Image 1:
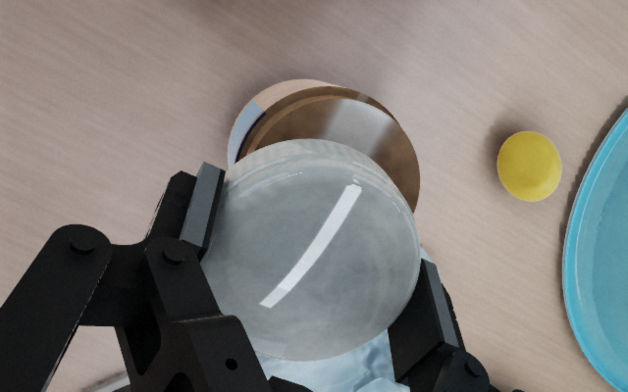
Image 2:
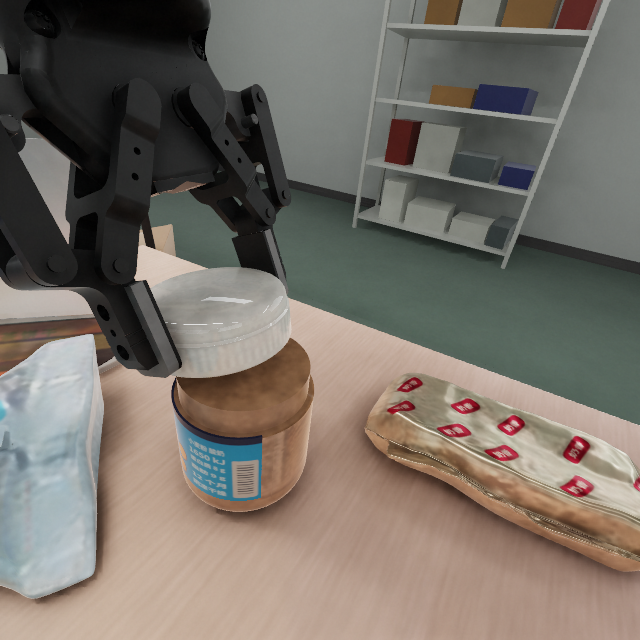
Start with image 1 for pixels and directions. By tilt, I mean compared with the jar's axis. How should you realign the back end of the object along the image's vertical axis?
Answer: Tilt it up

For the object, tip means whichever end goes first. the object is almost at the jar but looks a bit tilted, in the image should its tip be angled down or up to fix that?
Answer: its tip should be angled down.

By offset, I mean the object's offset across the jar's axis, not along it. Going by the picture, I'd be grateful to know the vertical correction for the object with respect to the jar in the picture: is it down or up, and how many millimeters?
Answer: Up, 14.7 mm

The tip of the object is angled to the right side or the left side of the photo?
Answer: It is angled to the right side.

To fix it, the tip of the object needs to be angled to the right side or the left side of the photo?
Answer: It needs to be angled to the left side.

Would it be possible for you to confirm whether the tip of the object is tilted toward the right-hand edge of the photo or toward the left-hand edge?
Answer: It is tilted toward the right-hand edge.

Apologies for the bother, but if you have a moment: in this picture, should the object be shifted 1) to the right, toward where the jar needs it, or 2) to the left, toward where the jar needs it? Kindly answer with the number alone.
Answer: 1
